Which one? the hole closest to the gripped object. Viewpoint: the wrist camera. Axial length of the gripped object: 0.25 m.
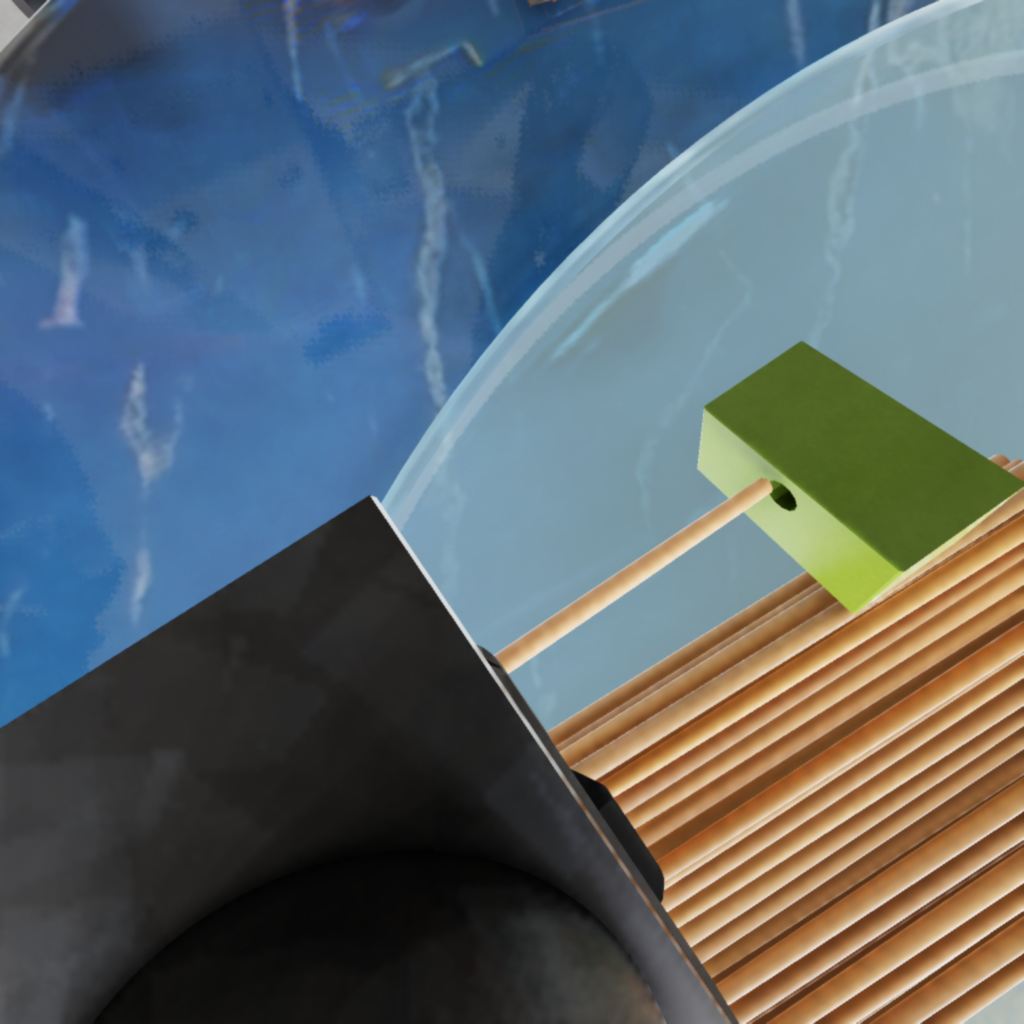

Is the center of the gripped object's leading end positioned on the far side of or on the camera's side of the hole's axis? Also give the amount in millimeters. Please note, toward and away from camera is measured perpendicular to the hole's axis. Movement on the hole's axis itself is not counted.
5 mm to the camera's side

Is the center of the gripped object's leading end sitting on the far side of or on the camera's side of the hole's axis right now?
Camera's side

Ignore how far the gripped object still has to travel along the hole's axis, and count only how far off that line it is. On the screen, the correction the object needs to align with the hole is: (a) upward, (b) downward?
(b) downward

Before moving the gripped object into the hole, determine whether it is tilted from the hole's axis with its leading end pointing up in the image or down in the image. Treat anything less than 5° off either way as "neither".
neither

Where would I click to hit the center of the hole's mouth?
(781, 495)

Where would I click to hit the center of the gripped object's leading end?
(767, 483)

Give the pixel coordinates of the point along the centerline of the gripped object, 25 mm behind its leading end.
(698, 530)

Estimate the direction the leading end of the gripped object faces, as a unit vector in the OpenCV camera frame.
[0.83, -0.55, 0.05]

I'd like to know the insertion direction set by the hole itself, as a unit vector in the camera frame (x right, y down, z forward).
[0.83, -0.56, 0.05]

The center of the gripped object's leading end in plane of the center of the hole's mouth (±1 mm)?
No

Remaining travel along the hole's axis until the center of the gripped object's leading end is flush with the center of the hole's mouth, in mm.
3 mm

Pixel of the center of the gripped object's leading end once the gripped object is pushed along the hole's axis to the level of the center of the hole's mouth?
(777, 477)
